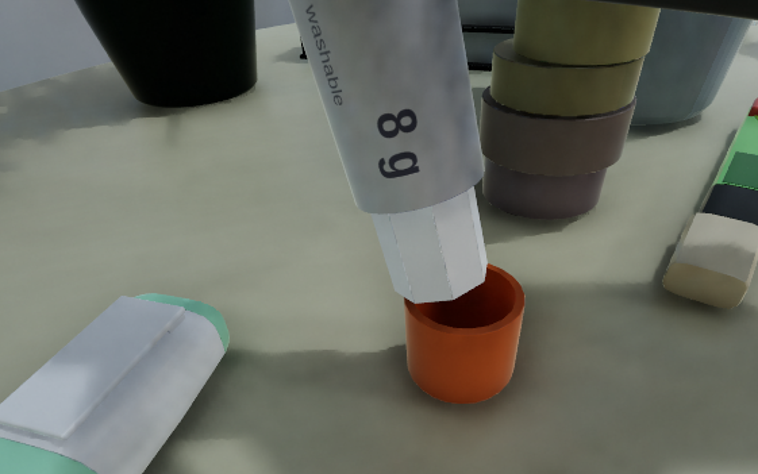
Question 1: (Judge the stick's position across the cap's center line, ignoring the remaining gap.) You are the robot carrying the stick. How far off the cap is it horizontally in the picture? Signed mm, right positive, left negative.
-4.1 mm
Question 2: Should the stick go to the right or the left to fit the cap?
It should go to the right.
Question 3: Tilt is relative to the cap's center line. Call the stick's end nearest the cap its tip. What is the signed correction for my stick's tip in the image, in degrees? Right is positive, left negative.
-13.0°
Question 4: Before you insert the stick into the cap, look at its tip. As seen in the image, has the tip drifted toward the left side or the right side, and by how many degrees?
The right side, 13.0 degrees
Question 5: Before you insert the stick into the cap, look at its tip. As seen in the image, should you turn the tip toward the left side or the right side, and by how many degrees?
The left side, 13.0 degrees
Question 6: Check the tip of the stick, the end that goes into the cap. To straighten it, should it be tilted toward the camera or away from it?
Away from it
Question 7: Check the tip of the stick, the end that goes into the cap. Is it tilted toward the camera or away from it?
Toward the camera
